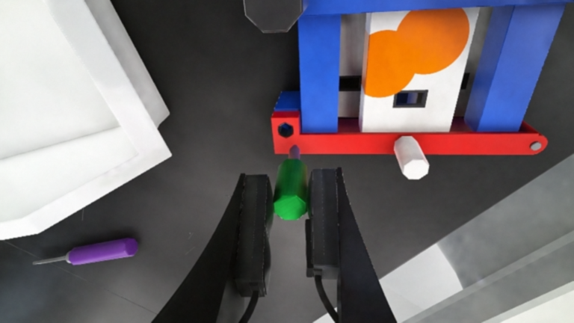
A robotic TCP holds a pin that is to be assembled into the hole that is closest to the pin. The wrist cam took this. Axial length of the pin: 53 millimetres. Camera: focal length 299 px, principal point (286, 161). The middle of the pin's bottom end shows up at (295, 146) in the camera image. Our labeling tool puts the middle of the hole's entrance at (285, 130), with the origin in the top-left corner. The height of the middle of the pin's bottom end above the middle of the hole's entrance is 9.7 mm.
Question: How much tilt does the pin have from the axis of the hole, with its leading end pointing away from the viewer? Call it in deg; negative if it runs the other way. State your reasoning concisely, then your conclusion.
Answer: Leading end at (295, 146)
50 mm back along its center line: (290, 203)
If it were straight, that would be at (283, 203)
The difference has a component of 1.2 px toward the viewer
At about 1.82 px/mm, that's 1.2 / 1.82 = 0.7 mm
Its rear end leans asin(0.7 / 50) = 1° that way, so its leading end points away from the viewer
=> 1
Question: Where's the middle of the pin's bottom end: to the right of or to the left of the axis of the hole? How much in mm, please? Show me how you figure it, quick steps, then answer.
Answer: Leading end at (295, 146), hole at (285, 130)
Gap along the axis ≈ 9.7 mm
Pushed straight in, it lands at (296, 138)
Its miss has a component of 12.8 px to the right
Scale that way ≈ 1.7 px/mm
Offset = 12.8 / 1.7 = 7.5 mm
=> 7.5 mm right
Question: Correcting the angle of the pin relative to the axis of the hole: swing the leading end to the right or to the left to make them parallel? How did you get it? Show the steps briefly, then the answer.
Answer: Leading end at (295, 146)
50 mm back along its center line: (290, 203)
If it were straight, that would be at (283, 203)
The difference has a component of 6.9 px to the right
At about 2.36 px/mm, that's 6.9 / 2.36 = 2.9 mm
Its rear end leans asin(2.9 / 50) = 3° that way, so its leading end points to the left
=> Right
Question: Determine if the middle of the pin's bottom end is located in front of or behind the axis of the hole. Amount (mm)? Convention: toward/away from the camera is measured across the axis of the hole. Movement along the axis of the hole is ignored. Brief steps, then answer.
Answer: Leading end at (295, 146), hole at (285, 130)
Gap along the axis ≈ 9.7 mm
Pushed straight in, it lands at (296, 138)
Its miss has a component of 5.6 px away from the viewer
Scale that way ≈ 1.52 px/mm
Offset = 5.6 / 1.52 = 3.7 mm
=> 3.7 mm behind
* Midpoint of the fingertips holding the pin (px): (290, 181)
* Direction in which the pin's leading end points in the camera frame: [0.06, -0.53, 0.85]
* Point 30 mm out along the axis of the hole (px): (277, 156)
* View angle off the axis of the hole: 27°
